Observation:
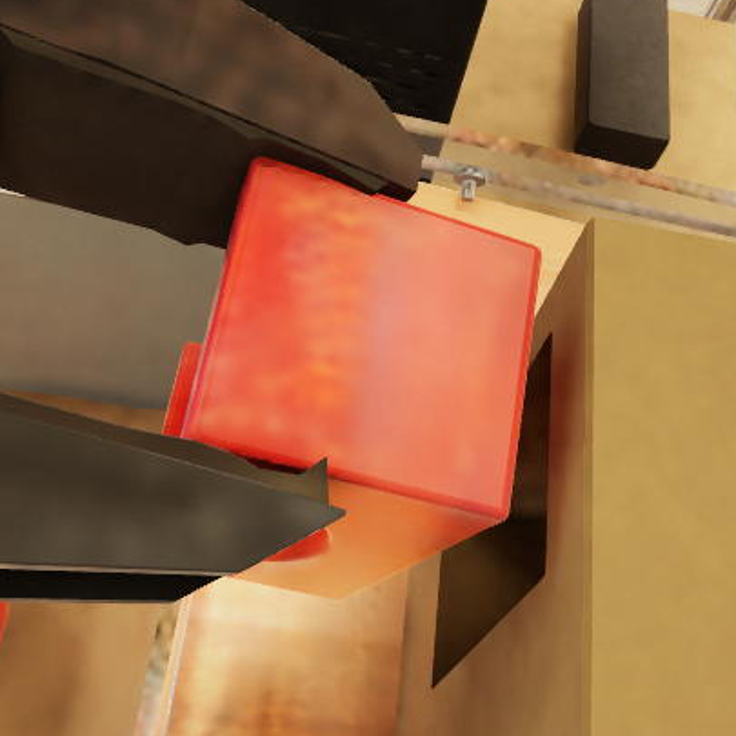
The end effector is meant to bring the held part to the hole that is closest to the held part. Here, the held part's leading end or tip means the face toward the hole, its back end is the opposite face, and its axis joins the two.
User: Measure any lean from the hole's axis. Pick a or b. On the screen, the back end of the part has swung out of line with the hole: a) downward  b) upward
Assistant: b
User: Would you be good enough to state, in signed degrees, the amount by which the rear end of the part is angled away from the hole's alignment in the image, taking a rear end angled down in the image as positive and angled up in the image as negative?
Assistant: -5°
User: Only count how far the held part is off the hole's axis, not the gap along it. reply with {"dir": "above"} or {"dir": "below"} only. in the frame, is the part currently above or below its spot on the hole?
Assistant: {"dir": "above"}
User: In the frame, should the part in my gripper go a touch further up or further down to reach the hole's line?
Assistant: down
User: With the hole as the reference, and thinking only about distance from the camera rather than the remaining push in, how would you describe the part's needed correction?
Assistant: Further from the camera
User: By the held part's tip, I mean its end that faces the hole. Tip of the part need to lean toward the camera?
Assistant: Yes
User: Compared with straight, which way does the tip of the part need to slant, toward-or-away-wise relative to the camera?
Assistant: Toward the camera
